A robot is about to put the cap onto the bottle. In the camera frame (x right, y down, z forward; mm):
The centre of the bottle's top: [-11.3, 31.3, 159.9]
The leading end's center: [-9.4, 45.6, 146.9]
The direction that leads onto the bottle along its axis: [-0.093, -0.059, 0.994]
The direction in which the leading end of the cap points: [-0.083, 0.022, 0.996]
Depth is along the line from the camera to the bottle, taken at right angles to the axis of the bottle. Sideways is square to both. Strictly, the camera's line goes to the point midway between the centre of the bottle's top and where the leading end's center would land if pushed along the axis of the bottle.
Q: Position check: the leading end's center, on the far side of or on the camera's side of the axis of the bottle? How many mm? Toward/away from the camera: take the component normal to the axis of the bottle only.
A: 14 mm to the far side
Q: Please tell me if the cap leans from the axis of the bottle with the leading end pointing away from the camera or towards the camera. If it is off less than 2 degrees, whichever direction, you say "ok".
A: away
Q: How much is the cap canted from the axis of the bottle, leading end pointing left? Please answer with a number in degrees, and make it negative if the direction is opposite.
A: 0
